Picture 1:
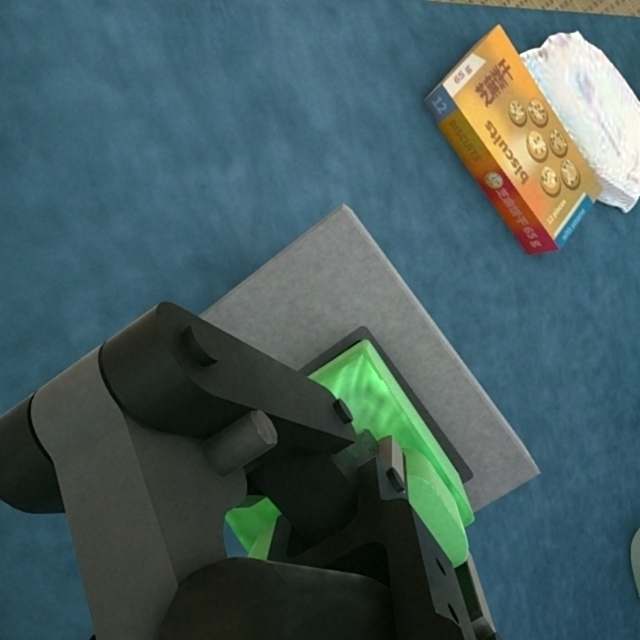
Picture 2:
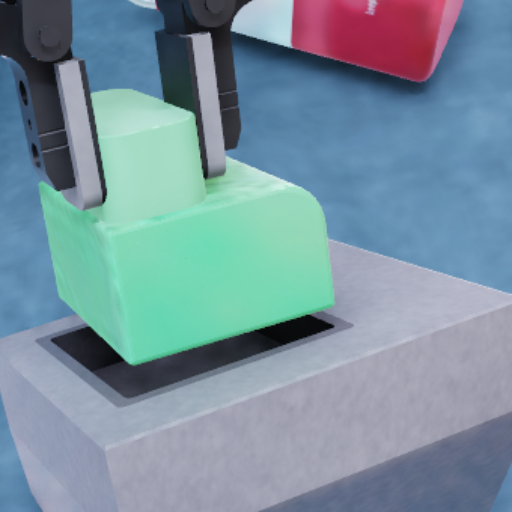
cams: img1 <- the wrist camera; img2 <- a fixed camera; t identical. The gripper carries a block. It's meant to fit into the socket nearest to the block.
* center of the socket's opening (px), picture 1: (338, 453)
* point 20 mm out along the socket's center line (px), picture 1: (330, 474)
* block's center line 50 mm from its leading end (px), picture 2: (164, 133)
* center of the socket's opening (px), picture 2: (184, 333)
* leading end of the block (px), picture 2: (189, 302)
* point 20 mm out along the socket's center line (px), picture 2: (170, 268)
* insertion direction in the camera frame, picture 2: [0.21, 0.94, 0.27]

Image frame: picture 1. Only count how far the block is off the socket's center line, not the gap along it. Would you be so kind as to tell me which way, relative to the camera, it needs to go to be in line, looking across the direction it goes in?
Away from the camera

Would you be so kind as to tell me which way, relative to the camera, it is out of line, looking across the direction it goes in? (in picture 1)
Toward the camera
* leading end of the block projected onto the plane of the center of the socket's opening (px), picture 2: (196, 333)
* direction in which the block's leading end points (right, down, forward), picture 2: [0.15, 0.93, 0.32]
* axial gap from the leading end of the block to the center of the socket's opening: 9.5 mm
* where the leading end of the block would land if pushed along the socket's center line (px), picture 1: (342, 443)

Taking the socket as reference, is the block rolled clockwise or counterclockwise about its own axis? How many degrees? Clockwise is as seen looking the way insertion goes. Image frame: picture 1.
clockwise, 2 degrees

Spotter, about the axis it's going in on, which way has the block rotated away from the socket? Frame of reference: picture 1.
Clockwise
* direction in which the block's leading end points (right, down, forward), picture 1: [0.13, -0.06, 0.99]

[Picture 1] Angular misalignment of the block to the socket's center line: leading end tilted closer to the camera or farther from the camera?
farther
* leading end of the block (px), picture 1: (339, 453)

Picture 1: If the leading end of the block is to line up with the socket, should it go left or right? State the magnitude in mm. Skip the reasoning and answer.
left, 0.2 mm
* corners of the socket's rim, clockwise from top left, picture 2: (48, 339), (229, 280), (337, 326), (127, 399)

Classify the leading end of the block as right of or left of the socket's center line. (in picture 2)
right

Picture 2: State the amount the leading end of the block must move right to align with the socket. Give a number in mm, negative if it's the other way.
-3.3
